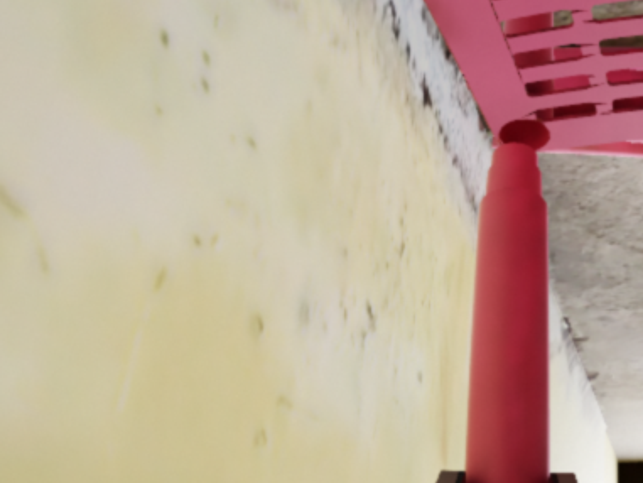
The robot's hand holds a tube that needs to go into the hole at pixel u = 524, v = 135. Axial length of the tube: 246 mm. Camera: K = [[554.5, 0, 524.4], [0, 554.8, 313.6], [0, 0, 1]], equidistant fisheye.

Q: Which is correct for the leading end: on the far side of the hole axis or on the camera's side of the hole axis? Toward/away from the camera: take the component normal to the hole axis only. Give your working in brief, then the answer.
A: Leading end at x=514, y=158, hole at x=524, y=135
Gap along the axis ≈ 19.8 mm
Pushed straight in, it lands at x=516, y=120
Its miss has a component of 14.7 px towards the camera
Scale that way ≈ 1.55 px/mm
Offset = 14.7 / 1.55 = 9.5 mm
=> camera's side
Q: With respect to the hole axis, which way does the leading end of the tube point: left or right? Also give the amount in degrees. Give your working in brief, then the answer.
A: Leading end at x=514, y=158
50 mm back along its center line: x=511, y=269
If it were straight, that would be at x=509, y=275
The difference has a component of 2.0 px right
At about 2.95 px/mm, that's 2.0 / 2.95 = 0.7 mm
Its tail end leans asin(0.7 / 50) = 1° that way, so its leading end points left
=> left, 1°
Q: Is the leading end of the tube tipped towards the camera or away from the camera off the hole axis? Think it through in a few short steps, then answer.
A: Leading end at x=514, y=158
50 mm back along its center line: x=511, y=269
If it were straight, that would be at x=509, y=275
The difference has a component of 5.7 px towards the camera
At about 1.26 px/mm, that's 5.7 / 1.26 = 4.5 mm
Its tail end leans asin(4.5 / 50) = 5° that way, so its leading end points away from the camera
=> away
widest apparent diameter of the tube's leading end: 47 px
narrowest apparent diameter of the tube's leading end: 31 px
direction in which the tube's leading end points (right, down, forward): [0.01, -0.90, 0.44]
